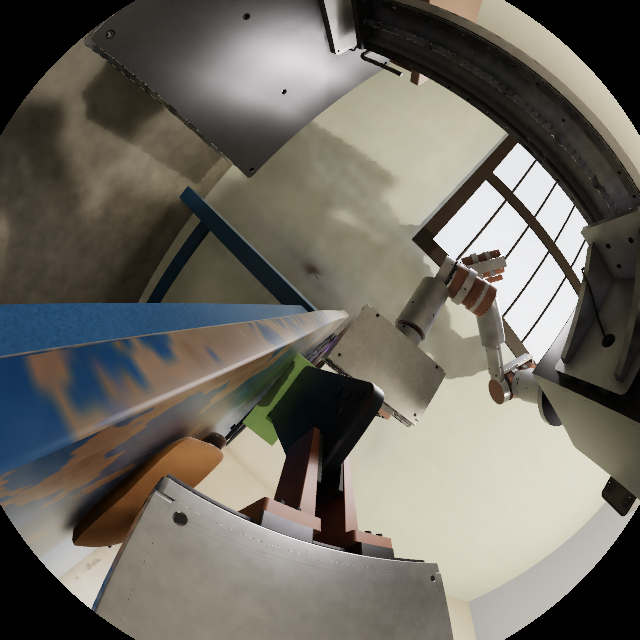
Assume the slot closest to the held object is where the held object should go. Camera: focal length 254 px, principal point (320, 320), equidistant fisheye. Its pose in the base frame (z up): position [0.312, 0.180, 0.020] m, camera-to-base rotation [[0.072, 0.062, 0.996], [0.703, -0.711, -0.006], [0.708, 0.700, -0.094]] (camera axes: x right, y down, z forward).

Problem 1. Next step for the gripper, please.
Tilt the held object's back end 9 deg left and 9 deg toward the top of the picture, pivoting on its leading end. Roll it 3 deg clockwise, as seen from its back end. Move the held object 3.5 mm left and 6.8 mm toward the bottom of the picture. Then push it straight in.

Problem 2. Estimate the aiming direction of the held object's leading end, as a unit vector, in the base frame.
[0.93, -0.29, -0.22]

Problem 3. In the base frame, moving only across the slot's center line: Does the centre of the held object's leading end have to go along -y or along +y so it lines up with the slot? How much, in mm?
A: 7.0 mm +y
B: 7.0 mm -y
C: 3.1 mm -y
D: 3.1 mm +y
B
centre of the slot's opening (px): (287, 397)
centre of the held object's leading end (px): (290, 392)
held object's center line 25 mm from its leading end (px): (294, 396)
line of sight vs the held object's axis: 14 deg
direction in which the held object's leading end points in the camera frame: [-0.29, 0.10, 0.95]
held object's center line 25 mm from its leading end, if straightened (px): (291, 392)
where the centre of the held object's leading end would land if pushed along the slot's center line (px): (290, 392)
